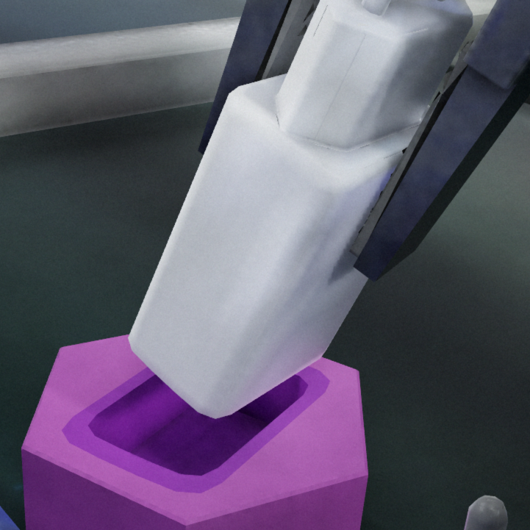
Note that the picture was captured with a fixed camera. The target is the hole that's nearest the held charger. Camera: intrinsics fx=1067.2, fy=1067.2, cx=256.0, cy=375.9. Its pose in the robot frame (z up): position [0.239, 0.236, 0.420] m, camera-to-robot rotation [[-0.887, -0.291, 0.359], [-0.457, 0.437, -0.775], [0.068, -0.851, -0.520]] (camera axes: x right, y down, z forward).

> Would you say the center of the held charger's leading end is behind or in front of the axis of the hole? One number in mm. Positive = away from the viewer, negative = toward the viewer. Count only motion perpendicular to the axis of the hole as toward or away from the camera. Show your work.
Bottom at (230, 347), hole at (202, 404)
Gap along the axis ≈ 15.7 mm
Pushed straight in, it lands at (225, 416)
Its miss has a component of 10.6 px toward the viewer
Scale that way ≈ 2.75 px/mm
Offset = 10.6 / 2.75 = 3.9 mm
Answer: -3.9
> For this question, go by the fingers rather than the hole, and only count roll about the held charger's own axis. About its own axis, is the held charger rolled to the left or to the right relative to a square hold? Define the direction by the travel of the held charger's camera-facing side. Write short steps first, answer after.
Across its bottom, its midline runs from (185, 308) to (275, 389)
Square in the fingers, that would run from (182, 310) to (278, 386)
So it's rolled about 5° to the left
Answer: left
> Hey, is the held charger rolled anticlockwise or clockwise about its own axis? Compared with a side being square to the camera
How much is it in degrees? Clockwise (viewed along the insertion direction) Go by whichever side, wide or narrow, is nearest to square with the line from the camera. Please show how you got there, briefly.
Across its bottom, its midline runs from (185, 308) to (275, 389)
Square to the camera, that would run from (173, 319) to (286, 376)
So it's rolled about 23° clockwise
Answer: 23 degrees clockwise
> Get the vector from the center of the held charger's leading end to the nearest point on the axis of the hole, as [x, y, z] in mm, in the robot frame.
[5.9, -1.3, 0.0]
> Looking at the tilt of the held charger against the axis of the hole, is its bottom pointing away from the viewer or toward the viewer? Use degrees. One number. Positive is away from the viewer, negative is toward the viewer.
12
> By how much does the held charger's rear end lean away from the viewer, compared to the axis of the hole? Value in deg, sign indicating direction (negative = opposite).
-12
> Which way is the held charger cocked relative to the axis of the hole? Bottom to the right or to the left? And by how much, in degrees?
18 degrees left
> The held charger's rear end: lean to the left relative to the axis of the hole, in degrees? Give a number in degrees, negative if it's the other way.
-18
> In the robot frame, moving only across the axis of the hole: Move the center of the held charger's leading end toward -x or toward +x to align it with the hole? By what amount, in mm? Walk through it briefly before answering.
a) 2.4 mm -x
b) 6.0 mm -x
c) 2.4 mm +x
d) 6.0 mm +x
Move to the right ≈ -4.7 mm, along [-0.89, -0.46, 0.00]
Move away from the viewer ≈ 3.9 mm, along [0.46, -0.89, 0.00]
x: -4.7 × -0.89 + 3.9 × 0.46 = 6.0 mm
Answer: d
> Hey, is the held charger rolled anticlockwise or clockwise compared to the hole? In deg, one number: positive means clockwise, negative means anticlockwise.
5
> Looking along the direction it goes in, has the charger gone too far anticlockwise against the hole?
No
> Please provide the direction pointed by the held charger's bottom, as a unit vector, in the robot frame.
[0.36, -0.03, -0.93]
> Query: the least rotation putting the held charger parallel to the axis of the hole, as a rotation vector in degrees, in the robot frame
[2, 21, 0]
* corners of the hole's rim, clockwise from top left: (76, 428), (205, 339), (318, 382), (199, 483)
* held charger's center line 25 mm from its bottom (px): (279, 249)
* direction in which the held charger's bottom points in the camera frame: [-0.37, 0.67, 0.64]
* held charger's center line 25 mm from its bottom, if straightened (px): (237, 226)
